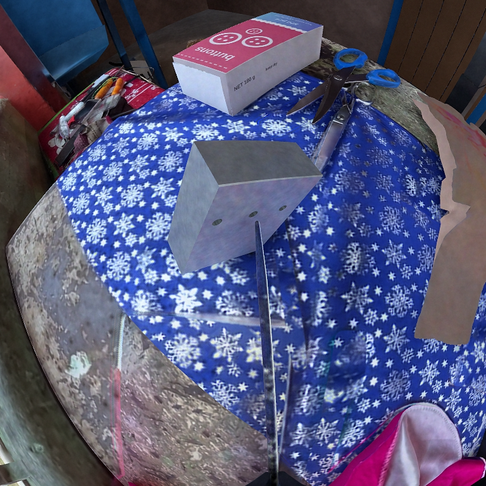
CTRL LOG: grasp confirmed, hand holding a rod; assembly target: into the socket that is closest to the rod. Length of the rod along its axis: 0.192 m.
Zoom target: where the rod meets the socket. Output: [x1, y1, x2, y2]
[220, 190, 320, 290]
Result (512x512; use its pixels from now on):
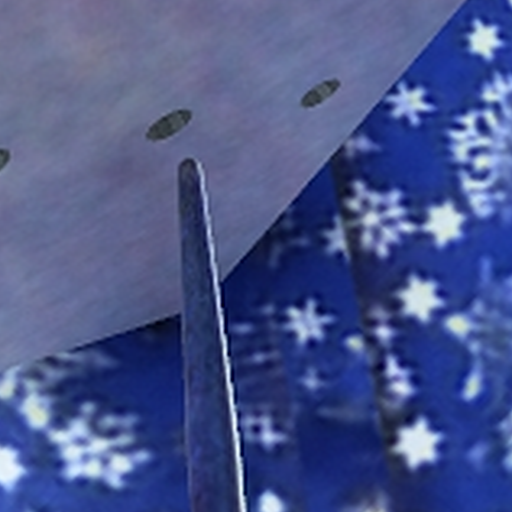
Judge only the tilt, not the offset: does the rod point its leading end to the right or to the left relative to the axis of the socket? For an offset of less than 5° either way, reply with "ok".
Right
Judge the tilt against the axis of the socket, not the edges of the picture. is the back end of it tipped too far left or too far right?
left
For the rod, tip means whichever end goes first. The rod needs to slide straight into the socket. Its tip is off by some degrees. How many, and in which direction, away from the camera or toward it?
10 degrees, away from the camera.
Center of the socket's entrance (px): (169, 125)
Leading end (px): (188, 156)
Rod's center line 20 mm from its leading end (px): (205, 348)
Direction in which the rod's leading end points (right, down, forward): [-0.05, -0.91, 0.41]
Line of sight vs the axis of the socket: 67°
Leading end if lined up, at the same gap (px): (188, 157)
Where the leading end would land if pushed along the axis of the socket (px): (169, 124)
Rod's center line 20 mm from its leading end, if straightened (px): (290, 329)
